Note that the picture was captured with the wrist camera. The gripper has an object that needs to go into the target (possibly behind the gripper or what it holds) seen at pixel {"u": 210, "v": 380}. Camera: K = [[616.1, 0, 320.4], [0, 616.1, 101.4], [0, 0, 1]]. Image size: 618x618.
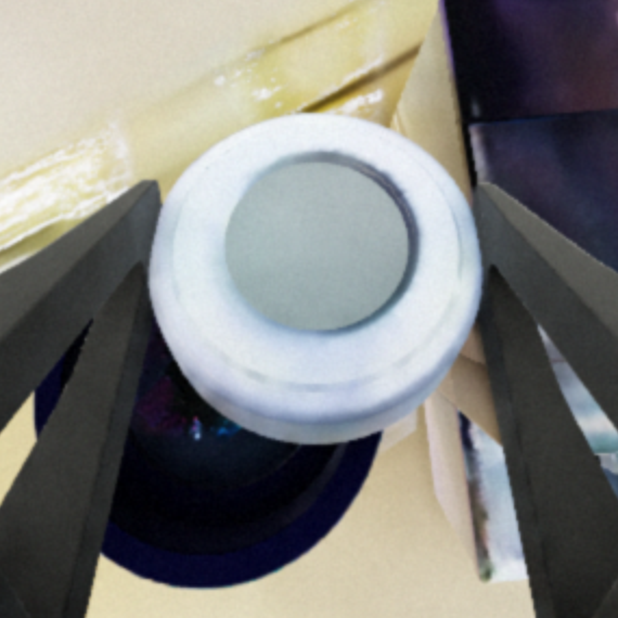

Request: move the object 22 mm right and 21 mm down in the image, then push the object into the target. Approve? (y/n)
No. That move goes the wrong way. Swing the object's rear end 23° down in the image, pivoting on its leading end. Move the object 22 mm left and 21 mm down in the image. Then slide it straight in.
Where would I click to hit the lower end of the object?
(315, 273)
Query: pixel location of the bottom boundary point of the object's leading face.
(316, 444)
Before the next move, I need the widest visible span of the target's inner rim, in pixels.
326
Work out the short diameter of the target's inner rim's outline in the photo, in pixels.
293
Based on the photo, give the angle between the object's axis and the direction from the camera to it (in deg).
25
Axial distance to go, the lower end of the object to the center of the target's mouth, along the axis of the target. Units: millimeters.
Unclear when looking along the axis: about 8 to 24 mm. A look from the side would help.
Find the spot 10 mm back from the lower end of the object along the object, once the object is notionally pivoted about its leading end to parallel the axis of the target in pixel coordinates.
(315, 271)
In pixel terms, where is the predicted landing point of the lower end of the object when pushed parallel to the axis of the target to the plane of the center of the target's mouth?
(316, 274)
